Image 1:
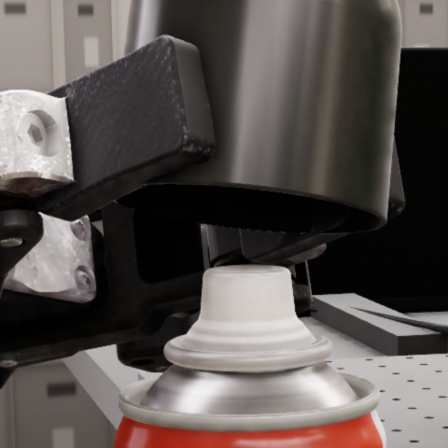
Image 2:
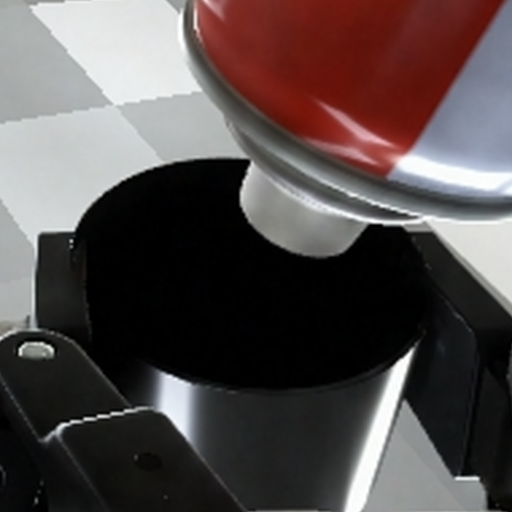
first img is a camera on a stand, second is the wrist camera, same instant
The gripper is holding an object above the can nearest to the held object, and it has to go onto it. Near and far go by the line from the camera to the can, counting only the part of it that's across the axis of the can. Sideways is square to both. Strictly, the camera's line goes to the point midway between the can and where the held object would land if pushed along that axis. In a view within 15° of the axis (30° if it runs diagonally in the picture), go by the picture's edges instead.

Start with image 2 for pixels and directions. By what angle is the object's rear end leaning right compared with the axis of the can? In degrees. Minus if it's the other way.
14.5
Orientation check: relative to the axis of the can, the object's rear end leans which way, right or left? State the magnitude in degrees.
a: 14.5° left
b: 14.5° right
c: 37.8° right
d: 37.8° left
b
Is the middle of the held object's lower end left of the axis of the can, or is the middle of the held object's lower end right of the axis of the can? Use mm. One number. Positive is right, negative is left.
-3
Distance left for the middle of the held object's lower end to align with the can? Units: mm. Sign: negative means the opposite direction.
-3
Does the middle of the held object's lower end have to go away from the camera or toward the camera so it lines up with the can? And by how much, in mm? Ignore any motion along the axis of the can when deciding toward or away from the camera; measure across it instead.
toward, 1 mm
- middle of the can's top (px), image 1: (247, 268)
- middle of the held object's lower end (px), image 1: (246, 210)
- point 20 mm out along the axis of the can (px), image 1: (245, 163)
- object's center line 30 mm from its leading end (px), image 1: (262, 54)
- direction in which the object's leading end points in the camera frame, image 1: [-0.10, 0.99, -0.10]
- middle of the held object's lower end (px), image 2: (246, 259)
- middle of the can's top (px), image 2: (295, 217)
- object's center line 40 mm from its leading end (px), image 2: (220, 433)
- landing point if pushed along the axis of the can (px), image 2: (275, 203)
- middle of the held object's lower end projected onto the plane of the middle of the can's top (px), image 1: (247, 270)
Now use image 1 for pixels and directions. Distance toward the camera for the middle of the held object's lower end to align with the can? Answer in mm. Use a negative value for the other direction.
-3
